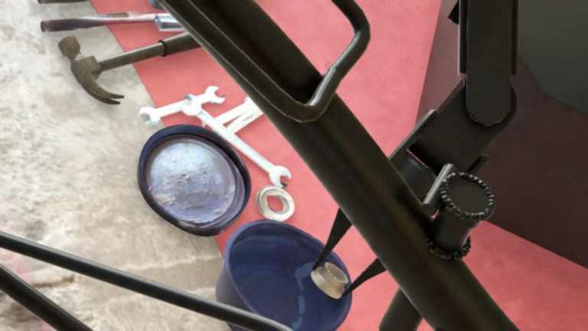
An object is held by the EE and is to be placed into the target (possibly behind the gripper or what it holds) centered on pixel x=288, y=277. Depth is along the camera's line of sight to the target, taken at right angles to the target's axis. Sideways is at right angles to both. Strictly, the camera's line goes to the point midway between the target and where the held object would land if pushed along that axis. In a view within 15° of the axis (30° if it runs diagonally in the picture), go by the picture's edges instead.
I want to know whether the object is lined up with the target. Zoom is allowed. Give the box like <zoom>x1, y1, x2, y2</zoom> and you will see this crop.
<zoom>130, 1, 460, 331</zoom>
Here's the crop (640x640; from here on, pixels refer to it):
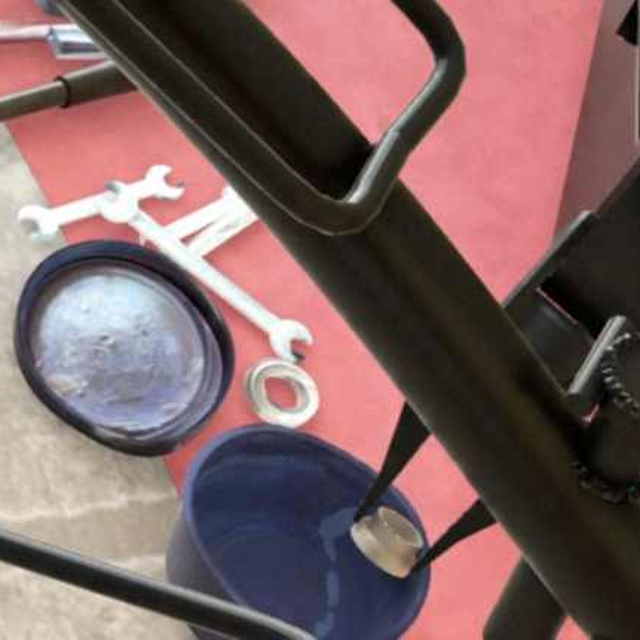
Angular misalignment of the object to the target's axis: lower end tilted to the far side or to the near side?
near side
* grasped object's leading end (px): [379, 551]
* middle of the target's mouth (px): [307, 537]
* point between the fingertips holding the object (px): [383, 546]
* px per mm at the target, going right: 1.9
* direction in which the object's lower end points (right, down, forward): [-0.62, 0.73, 0.29]
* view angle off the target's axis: 41 deg
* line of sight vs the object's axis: 71 deg
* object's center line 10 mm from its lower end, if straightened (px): [387, 541]
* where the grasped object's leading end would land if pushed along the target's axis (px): [362, 571]
